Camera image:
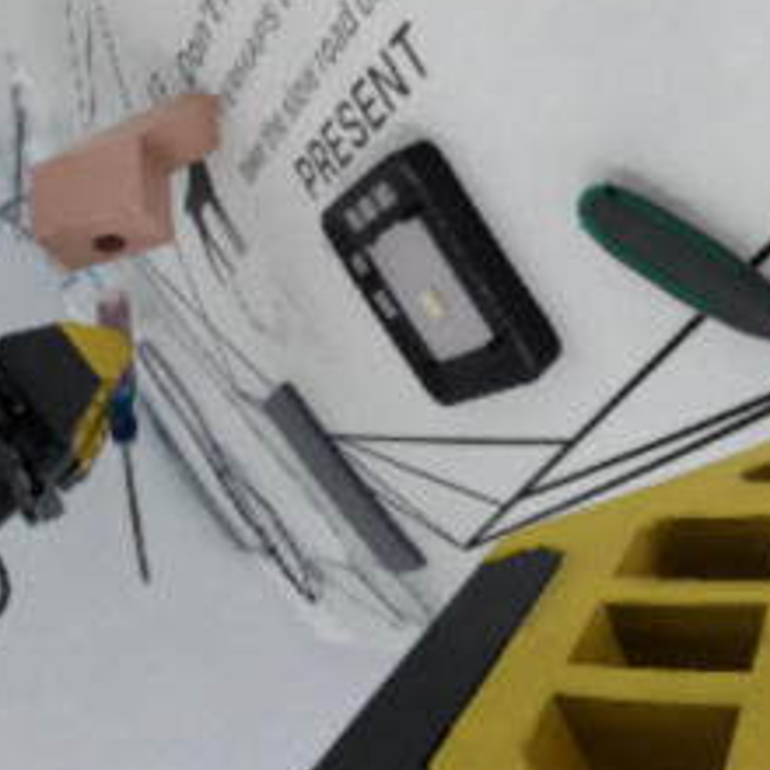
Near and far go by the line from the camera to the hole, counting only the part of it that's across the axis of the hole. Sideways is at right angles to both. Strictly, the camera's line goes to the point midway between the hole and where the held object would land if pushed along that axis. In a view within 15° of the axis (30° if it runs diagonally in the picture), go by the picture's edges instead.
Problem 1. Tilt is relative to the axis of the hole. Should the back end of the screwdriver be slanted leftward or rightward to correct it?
It should be slanted rightward.

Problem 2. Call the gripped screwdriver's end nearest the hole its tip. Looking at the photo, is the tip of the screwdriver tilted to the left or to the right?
To the right.
